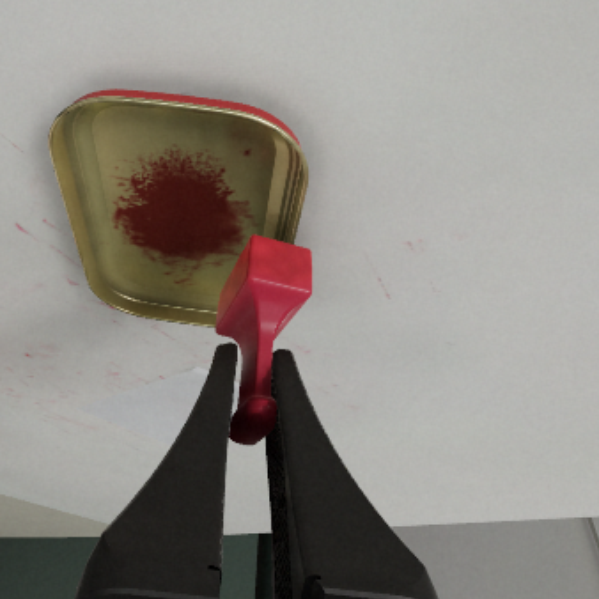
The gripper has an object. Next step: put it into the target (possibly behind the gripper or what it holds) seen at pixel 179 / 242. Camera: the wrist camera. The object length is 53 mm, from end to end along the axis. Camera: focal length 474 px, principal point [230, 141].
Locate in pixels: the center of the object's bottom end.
[262, 271]

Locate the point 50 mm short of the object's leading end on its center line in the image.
[251, 427]

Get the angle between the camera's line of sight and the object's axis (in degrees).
58 deg

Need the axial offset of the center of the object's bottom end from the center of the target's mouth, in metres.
0.0107 m

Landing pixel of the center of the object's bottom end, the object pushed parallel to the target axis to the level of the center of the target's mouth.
[264, 246]

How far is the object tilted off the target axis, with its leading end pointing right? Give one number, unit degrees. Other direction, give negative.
0

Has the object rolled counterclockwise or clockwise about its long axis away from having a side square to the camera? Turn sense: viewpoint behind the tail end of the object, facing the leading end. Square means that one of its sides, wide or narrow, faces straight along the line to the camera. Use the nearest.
Clockwise

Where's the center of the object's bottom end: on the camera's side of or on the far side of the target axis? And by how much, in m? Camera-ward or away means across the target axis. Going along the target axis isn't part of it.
Camera's side, 0.0059 m

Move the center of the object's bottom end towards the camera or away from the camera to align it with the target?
Away

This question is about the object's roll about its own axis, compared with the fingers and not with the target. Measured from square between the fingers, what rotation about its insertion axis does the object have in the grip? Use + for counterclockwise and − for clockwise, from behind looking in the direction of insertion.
-13°

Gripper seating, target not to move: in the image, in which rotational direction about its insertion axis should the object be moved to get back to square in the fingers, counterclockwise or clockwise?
Counterclockwise
